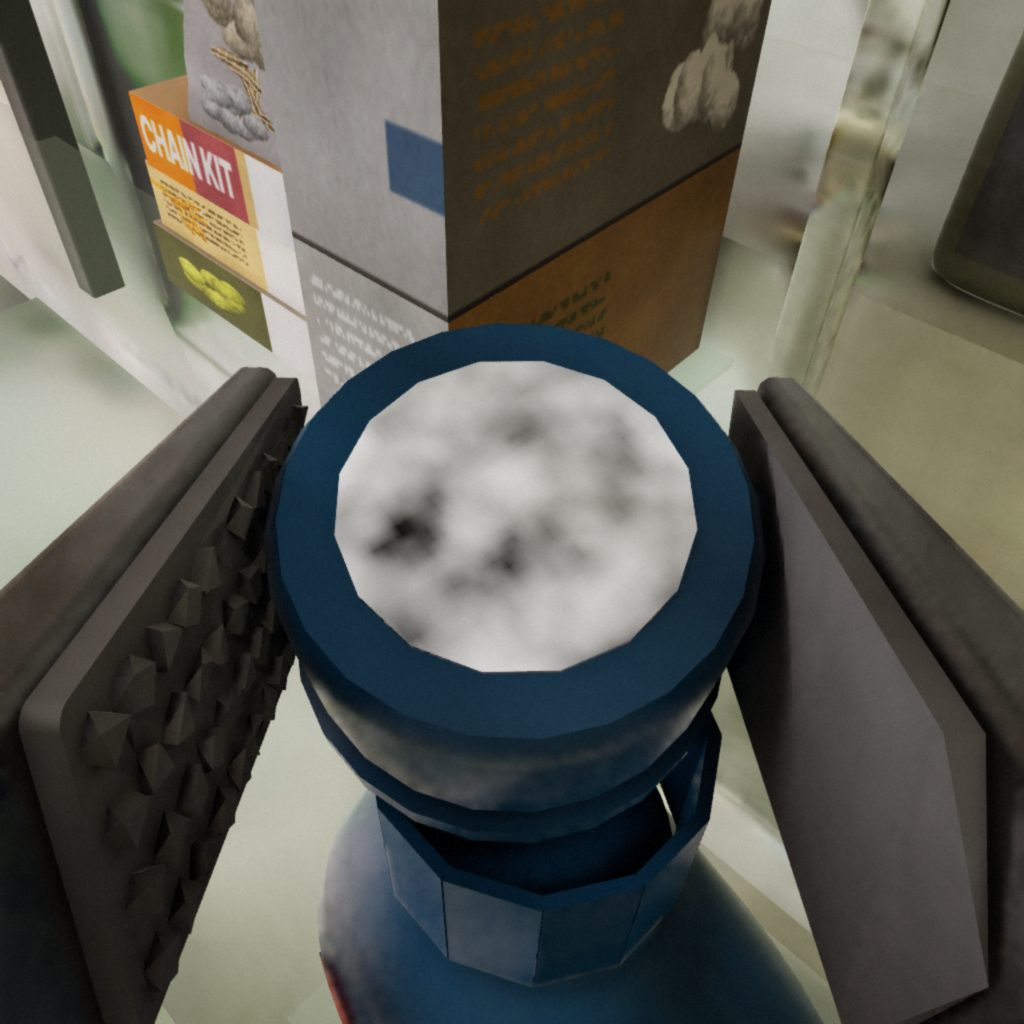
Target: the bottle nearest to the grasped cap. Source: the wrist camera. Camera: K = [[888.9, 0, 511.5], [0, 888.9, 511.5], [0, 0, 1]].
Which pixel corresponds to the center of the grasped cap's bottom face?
(511, 626)
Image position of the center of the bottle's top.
(543, 728)
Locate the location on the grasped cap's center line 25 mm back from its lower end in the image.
(515, 501)
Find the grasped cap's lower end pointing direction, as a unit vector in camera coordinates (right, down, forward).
[-0.01, 0.50, 0.87]
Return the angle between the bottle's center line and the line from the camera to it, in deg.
31 deg
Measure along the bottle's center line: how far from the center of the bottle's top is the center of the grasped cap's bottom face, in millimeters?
7.5 mm
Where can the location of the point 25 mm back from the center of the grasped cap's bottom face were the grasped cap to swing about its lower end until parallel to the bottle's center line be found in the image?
(518, 440)
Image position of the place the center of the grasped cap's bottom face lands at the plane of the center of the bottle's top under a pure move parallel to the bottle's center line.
(509, 668)
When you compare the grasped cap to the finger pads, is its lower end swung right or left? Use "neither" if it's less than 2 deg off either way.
neither
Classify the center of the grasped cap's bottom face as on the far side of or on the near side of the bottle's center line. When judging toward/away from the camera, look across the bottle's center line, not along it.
far side
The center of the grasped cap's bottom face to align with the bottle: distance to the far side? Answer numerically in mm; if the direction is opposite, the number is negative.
-7.0
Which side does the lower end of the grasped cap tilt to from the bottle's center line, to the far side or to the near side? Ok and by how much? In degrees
far side, 15 deg
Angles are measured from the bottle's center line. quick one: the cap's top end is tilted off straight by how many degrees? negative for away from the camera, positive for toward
+15°
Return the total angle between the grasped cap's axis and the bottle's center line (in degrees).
15 deg
